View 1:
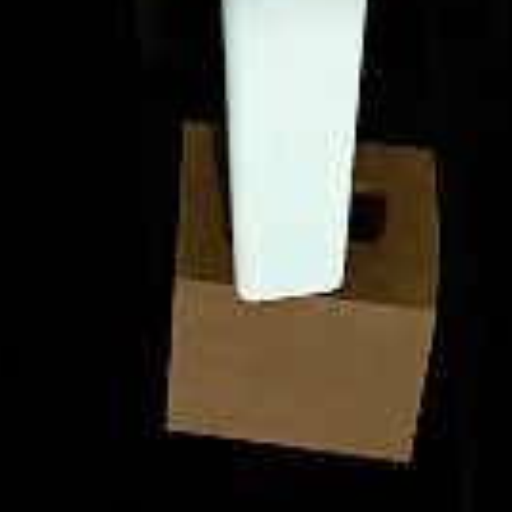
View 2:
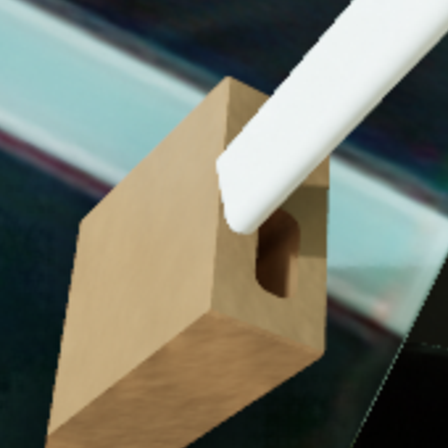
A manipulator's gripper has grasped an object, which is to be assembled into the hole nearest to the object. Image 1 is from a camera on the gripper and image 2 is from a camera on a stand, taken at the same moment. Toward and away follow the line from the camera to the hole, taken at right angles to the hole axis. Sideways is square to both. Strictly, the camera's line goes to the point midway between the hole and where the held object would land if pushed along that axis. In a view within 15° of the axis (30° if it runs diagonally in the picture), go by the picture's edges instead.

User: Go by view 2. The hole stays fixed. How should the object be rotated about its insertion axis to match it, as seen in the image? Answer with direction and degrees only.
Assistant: clockwise 14 degrees
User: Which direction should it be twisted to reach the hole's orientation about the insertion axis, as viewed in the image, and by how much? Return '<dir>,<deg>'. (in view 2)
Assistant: clockwise,14
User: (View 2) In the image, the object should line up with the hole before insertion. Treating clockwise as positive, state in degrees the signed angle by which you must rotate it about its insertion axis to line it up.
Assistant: +14°
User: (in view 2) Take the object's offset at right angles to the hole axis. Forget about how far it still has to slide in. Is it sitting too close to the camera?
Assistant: Yes
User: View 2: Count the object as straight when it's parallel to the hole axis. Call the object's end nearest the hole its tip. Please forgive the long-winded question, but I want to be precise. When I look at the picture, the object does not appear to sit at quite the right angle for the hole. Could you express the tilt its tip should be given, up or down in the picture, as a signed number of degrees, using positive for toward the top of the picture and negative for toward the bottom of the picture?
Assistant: +5°
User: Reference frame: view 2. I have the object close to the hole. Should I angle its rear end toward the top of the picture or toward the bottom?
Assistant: Bottom
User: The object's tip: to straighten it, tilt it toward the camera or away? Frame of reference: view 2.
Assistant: Toward, by 3°.
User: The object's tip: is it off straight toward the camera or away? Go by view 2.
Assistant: Away, by 3°.
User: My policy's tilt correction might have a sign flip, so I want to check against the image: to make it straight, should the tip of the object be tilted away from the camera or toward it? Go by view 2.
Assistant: The tip should be tilted toward the camera.
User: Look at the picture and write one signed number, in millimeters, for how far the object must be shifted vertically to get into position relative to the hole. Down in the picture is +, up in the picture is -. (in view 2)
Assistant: +6 mm
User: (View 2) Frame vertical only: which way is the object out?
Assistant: Toward the top
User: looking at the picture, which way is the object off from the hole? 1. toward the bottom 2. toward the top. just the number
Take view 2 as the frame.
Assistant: 2
